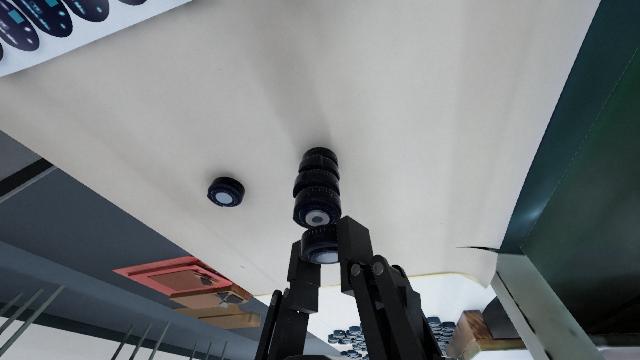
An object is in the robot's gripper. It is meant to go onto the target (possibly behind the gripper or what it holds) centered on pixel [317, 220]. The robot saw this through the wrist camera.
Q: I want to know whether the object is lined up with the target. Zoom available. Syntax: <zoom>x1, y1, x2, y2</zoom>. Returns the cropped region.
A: <zoom>270, 190, 370, 290</zoom>
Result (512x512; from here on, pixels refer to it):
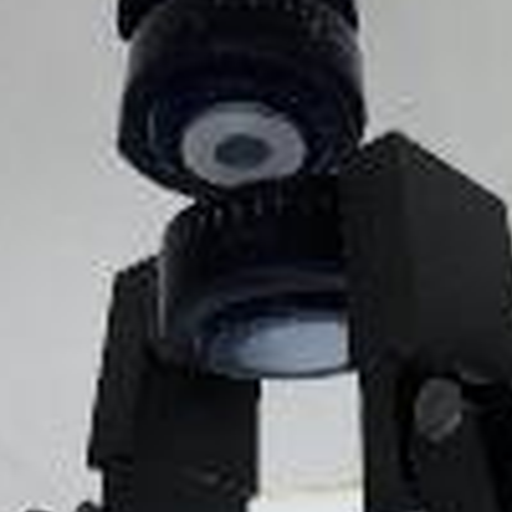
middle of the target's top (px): [242, 153]
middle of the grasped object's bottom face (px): [289, 238]
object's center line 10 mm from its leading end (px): [297, 330]
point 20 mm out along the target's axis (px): [237, 315]
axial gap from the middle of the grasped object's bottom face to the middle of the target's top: 10.0 mm
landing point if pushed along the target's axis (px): [289, 163]
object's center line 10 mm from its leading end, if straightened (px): [290, 324]
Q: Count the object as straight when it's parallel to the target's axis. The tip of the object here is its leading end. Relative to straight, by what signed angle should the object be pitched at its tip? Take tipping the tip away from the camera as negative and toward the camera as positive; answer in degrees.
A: -8°
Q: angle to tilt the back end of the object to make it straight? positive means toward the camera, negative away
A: +8°
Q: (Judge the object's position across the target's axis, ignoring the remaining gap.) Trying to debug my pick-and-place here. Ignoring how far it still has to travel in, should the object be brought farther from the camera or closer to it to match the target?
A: Closer
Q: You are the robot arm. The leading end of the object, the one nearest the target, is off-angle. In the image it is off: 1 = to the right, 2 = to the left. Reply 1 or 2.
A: 2
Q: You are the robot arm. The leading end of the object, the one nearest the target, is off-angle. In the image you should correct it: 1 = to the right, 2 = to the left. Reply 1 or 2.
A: 1
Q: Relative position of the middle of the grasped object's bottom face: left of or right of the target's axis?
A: right
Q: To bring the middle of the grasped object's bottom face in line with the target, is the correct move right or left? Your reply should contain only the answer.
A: left
